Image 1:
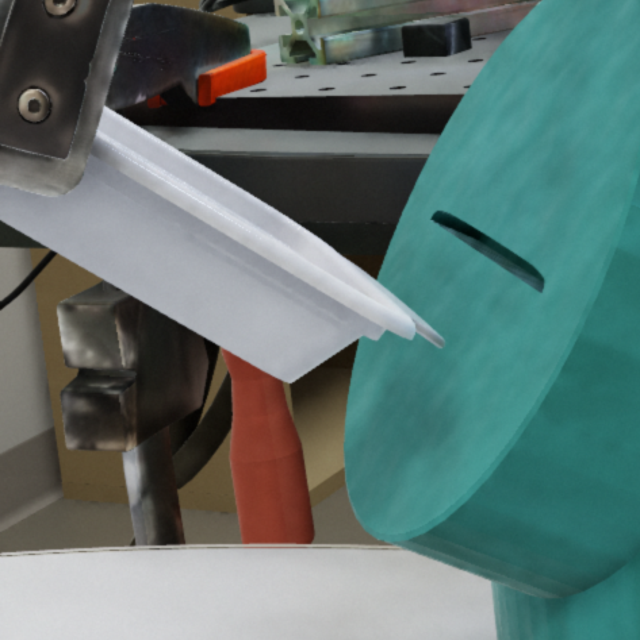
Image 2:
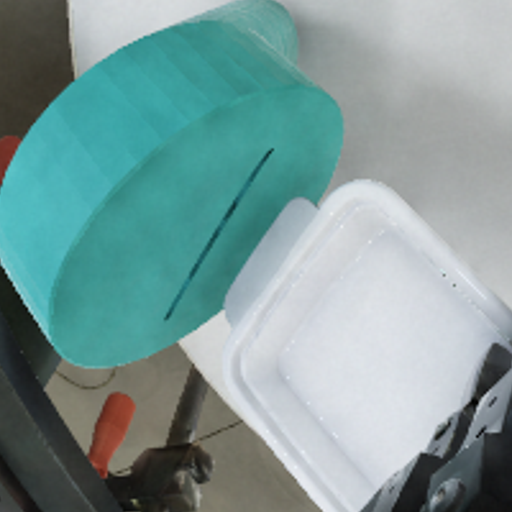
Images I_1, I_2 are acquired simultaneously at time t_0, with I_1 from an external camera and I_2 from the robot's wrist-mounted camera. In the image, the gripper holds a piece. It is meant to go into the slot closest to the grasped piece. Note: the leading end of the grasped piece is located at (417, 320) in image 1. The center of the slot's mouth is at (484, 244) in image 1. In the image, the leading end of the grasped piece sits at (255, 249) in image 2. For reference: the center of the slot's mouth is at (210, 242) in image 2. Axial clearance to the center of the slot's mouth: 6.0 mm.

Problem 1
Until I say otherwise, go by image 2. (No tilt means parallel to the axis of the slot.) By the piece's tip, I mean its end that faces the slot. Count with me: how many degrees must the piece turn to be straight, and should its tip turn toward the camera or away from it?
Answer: 7 degrees, toward the camera.
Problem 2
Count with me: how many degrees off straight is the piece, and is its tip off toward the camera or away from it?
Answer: 7 degrees, away from the camera.
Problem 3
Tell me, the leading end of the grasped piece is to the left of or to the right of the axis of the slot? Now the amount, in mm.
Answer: Right, 9.6 mm
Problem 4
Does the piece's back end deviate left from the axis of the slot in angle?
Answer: Yes
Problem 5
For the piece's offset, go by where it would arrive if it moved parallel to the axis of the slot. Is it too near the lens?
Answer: No
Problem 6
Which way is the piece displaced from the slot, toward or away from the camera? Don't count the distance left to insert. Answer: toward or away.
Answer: away
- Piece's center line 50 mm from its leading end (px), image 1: (203, 191)
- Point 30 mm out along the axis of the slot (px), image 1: (350, 186)
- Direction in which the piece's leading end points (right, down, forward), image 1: [0.79, 0.52, 0.32]
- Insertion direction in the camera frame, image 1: [0.86, 0.39, 0.33]
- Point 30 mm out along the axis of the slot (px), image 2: (271, 308)
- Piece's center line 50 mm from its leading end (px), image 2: (345, 358)
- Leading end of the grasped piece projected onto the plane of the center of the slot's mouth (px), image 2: (244, 237)
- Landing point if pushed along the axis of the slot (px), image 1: (443, 330)
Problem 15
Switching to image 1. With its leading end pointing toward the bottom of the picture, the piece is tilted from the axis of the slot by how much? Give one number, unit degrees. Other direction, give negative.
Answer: 8
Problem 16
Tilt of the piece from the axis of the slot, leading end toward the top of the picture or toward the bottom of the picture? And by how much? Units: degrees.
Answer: Down, 8°
